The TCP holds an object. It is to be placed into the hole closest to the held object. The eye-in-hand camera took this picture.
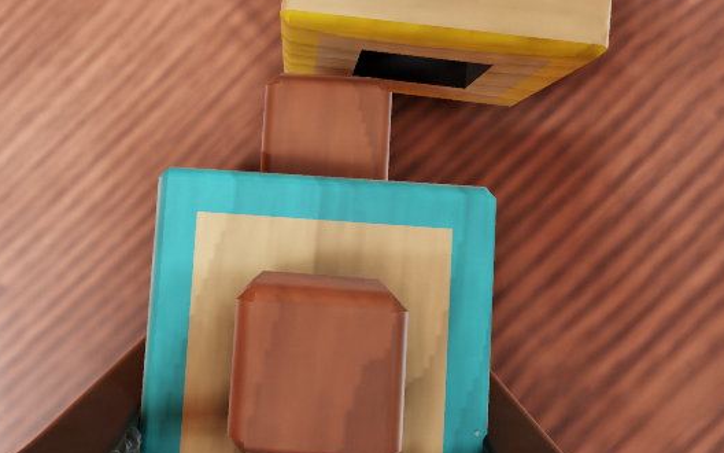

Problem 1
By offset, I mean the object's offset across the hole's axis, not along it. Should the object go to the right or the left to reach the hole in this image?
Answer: The right

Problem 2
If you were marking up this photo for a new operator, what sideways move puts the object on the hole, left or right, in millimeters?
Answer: Right, 10 mm

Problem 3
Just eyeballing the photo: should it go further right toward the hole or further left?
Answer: It should go further right.

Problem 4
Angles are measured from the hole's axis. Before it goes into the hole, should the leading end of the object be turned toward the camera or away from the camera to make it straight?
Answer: away

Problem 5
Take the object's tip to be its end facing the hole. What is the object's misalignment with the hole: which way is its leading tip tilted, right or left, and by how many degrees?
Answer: Left, 3 degrees

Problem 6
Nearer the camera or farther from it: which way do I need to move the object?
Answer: Farther from it.
